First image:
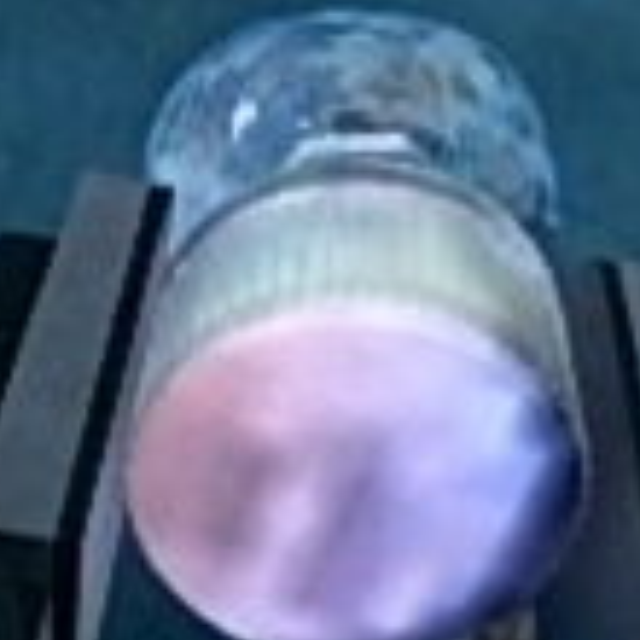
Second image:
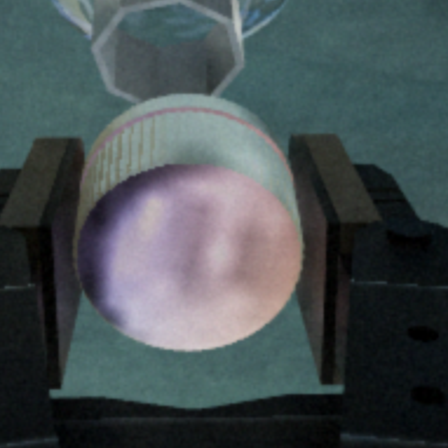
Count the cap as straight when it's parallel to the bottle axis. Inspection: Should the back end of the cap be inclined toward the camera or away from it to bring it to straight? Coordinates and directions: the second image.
The back end should be inclined 18.2° away from the camera.

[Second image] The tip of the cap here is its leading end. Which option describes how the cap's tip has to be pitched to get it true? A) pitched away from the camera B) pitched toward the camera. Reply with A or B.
B

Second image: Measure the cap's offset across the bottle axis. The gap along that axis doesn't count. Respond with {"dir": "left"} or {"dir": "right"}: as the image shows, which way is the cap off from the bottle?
{"dir": "right"}
